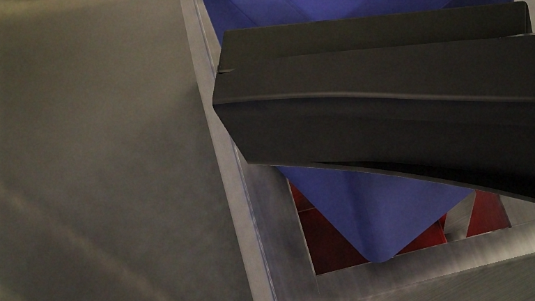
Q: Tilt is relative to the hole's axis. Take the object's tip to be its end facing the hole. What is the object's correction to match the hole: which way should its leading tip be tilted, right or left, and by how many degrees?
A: Left, 8 degrees
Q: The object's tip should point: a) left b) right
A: a
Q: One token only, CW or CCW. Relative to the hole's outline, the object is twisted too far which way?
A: CCW
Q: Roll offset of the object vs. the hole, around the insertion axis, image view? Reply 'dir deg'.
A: ccw 24
